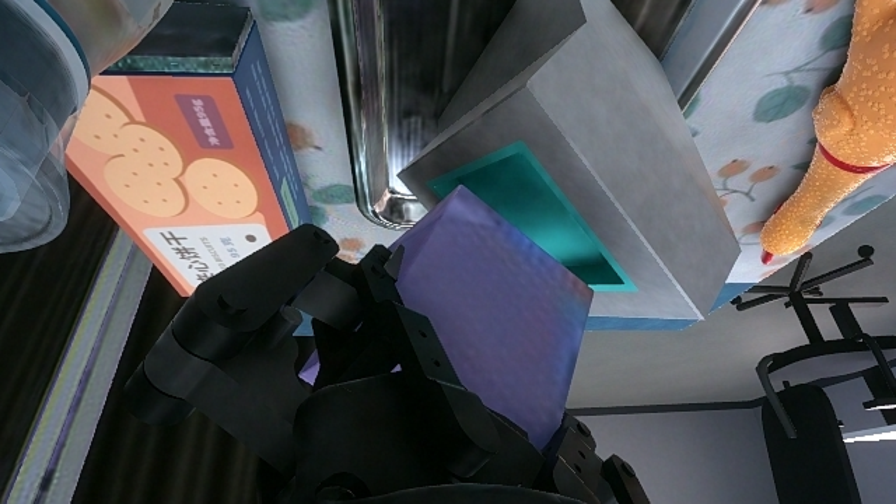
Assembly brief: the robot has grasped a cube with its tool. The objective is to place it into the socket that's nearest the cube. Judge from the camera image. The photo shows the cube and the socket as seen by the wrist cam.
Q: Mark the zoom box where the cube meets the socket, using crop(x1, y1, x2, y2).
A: crop(300, 0, 730, 430)
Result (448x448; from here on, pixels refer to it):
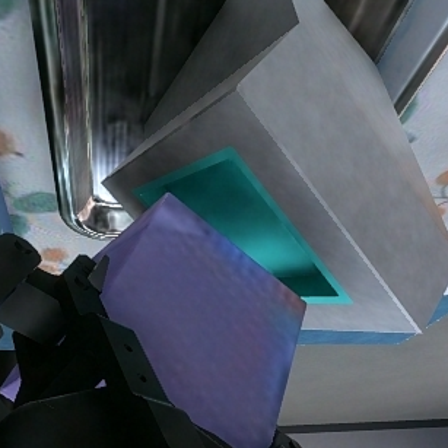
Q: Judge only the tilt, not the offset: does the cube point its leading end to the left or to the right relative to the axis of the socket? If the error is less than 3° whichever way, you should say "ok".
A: Left
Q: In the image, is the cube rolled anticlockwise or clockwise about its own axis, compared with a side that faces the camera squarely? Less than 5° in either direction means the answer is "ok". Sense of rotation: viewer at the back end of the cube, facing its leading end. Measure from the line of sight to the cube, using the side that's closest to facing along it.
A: Clockwise
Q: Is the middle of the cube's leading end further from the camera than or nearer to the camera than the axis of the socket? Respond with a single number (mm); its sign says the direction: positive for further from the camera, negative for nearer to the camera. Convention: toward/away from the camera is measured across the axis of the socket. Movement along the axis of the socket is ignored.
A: 4
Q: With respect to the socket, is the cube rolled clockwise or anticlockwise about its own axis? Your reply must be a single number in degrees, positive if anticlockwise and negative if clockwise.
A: 9
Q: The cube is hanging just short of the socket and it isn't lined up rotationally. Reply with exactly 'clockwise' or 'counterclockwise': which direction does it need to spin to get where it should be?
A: clockwise
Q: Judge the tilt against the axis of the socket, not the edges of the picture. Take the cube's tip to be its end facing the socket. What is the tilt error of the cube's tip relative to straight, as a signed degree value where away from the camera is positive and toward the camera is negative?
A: +14°
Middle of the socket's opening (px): (229, 240)
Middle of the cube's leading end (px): (186, 280)
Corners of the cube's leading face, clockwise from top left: (161, 183), (308, 302), (204, 350), (86, 262)
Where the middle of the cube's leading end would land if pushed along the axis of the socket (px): (220, 239)
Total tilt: 18°
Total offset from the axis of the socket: 5 mm
